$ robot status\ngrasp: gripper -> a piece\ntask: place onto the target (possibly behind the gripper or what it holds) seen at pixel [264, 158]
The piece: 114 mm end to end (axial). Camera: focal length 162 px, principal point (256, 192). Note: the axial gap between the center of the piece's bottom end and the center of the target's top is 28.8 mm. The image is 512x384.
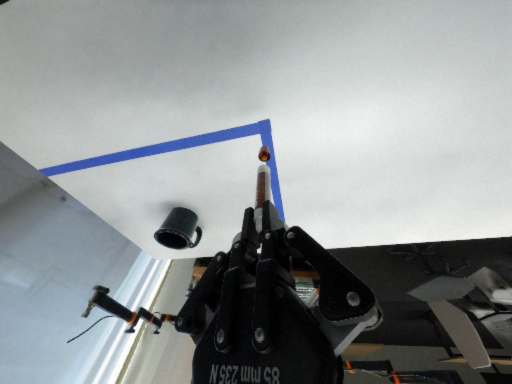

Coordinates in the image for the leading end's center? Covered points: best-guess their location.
(263, 169)

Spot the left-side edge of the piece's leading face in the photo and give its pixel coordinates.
(257, 169)

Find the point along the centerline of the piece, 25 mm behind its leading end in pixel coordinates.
(263, 180)

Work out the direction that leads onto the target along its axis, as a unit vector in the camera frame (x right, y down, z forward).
[0.05, -0.66, 0.75]

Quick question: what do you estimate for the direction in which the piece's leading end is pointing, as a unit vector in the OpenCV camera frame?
[0.05, -0.65, 0.76]

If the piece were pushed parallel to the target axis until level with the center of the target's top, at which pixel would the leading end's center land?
(264, 159)

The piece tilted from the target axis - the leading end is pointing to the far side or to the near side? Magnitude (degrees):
1° to the far side

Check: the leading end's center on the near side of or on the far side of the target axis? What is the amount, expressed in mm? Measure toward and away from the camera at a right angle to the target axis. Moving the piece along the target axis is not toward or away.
1.9 mm to the far side

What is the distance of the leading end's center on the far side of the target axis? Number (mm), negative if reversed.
1.9
